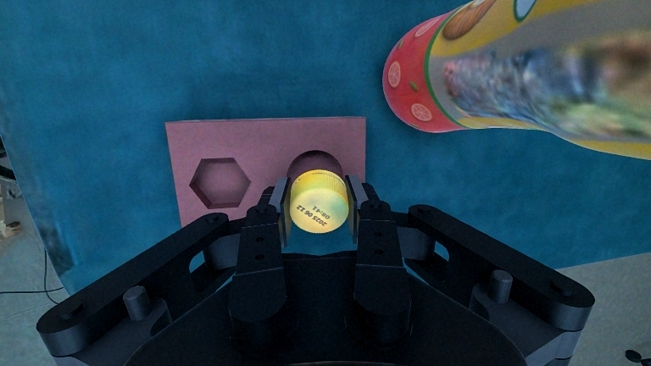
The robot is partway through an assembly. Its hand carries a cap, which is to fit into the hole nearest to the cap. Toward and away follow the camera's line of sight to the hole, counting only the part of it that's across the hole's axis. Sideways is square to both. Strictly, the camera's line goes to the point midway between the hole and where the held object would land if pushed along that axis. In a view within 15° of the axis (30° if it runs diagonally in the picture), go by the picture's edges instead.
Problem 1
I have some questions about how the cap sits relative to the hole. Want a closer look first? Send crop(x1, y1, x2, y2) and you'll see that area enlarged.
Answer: crop(260, 120, 390, 250)
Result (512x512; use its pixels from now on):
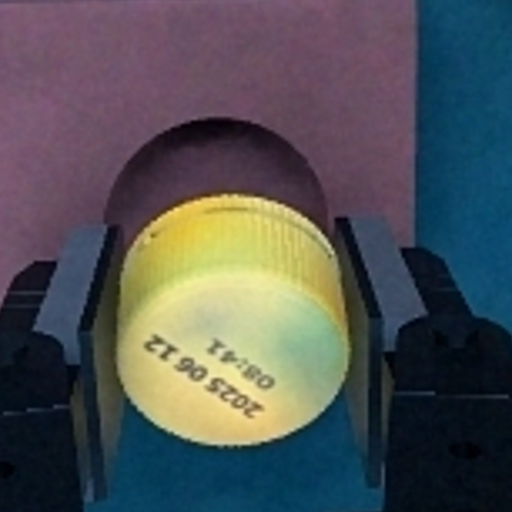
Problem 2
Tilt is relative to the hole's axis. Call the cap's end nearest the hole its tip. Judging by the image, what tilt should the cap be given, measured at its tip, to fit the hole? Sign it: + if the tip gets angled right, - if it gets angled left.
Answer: -13°
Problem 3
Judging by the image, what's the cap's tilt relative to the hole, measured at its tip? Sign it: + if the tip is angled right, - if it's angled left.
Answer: 13°
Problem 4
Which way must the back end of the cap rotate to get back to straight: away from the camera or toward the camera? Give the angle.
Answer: Toward the camera, 17°
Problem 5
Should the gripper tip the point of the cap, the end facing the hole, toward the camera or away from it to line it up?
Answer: Away from it
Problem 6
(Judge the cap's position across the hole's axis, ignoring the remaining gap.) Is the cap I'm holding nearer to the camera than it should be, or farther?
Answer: It's farther than it should be.
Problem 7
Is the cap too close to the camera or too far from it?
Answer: Too far
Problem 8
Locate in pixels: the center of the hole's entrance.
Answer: [217, 230]
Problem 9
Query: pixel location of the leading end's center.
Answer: [231, 287]
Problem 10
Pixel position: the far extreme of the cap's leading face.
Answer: [273, 363]
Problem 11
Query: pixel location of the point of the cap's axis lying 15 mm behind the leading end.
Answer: [233, 358]
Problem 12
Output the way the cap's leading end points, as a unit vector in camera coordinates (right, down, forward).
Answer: [-0.04, -0.57, 0.82]
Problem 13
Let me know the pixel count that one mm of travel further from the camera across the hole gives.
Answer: 6.3
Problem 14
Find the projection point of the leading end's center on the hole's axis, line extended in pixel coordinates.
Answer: [230, 257]
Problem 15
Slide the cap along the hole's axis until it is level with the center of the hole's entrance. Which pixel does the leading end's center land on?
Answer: [218, 257]
